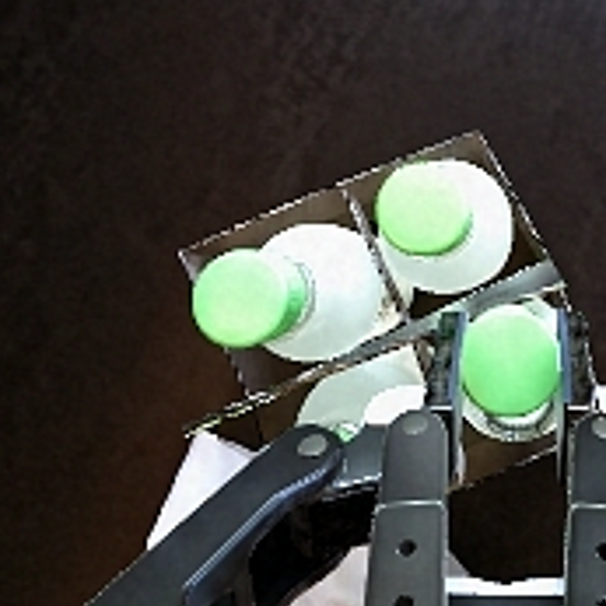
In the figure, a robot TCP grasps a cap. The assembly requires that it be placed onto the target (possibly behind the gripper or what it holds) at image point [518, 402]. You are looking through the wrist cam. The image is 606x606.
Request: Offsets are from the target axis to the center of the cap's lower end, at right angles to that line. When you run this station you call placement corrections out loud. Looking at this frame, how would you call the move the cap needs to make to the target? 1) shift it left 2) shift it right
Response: 2
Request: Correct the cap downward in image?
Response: Yes
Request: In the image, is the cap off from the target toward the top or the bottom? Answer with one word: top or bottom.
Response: top
